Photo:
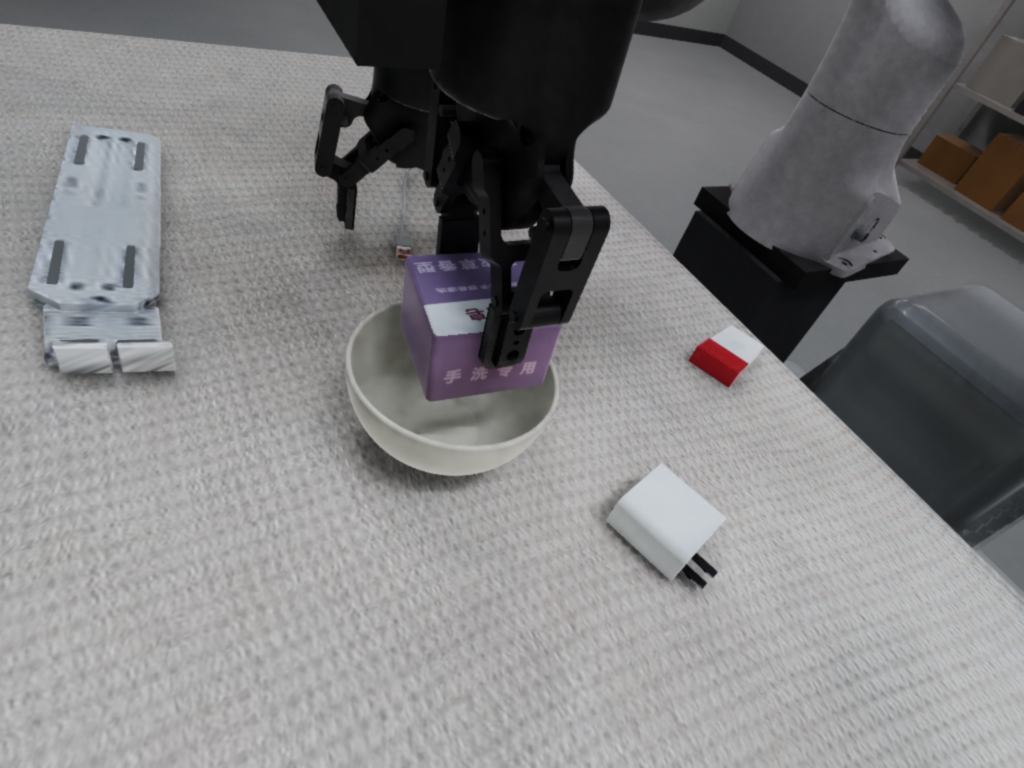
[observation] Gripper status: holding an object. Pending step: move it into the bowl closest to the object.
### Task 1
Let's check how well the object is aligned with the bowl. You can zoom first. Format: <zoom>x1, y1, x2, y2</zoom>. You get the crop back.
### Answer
<zoom>340, 170, 760, 590</zoom>
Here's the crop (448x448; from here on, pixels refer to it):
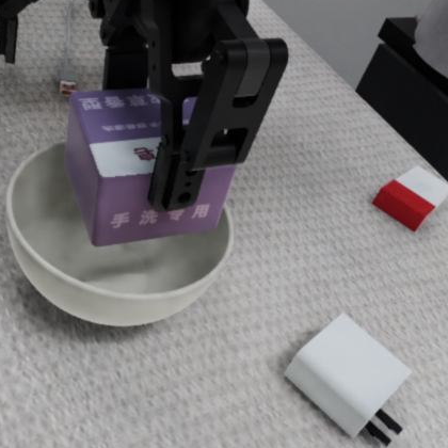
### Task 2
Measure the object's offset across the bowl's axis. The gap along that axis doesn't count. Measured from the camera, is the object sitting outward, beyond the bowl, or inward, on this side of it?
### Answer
Outward
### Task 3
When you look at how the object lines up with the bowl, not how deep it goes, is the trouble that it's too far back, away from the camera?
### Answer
Yes
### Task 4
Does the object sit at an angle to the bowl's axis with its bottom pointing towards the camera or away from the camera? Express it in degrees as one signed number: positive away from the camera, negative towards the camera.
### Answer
2
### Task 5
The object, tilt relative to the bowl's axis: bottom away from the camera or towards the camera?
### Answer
away
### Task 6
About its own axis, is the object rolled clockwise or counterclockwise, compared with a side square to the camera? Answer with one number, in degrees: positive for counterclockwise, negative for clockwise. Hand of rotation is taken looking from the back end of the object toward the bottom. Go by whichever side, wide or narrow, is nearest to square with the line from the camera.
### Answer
32
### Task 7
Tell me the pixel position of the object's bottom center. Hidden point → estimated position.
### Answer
(139, 198)
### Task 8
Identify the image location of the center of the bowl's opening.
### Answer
(124, 207)
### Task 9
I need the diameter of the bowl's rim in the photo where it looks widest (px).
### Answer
222 px
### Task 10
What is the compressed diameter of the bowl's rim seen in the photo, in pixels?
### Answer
148 px
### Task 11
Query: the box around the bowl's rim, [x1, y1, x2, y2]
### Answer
[11, 137, 229, 292]
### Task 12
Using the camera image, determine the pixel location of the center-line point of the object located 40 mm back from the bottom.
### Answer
(155, 141)
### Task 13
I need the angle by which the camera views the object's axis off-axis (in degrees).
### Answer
47°
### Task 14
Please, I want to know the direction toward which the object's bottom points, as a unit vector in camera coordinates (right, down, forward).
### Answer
[-0.25, 0.67, 0.70]
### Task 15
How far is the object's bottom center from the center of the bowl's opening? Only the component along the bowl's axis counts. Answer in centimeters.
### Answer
0.2 cm
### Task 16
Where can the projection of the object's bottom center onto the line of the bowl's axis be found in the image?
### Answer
(125, 205)
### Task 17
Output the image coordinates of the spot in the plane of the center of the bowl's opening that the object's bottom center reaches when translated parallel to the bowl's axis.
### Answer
(138, 201)
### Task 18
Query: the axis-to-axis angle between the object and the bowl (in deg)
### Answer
2°
